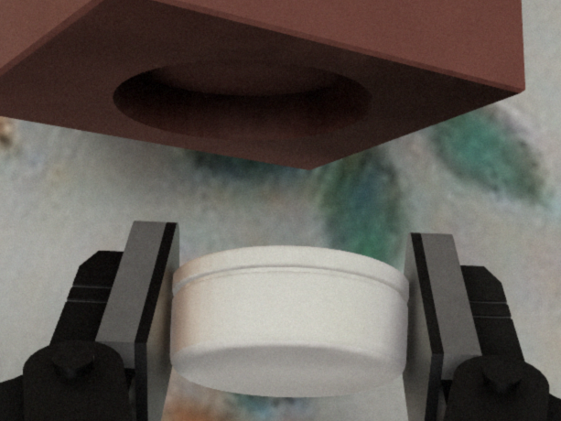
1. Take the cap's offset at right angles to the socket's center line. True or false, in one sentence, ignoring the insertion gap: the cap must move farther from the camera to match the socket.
True, it must move farther from the camera.
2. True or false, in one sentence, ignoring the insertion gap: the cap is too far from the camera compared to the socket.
False, it is not too far from the camera.
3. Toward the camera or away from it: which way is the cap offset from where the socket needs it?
Toward
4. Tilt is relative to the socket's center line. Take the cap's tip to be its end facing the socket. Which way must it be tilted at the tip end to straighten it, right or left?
left
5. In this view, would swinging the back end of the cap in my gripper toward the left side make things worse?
Yes
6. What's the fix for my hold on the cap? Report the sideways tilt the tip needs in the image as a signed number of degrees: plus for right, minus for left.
-1.8°
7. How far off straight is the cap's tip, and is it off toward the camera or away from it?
8.7°, away from the camera
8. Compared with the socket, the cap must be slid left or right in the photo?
Left
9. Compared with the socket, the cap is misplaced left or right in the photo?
Right
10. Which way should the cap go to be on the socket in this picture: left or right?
left
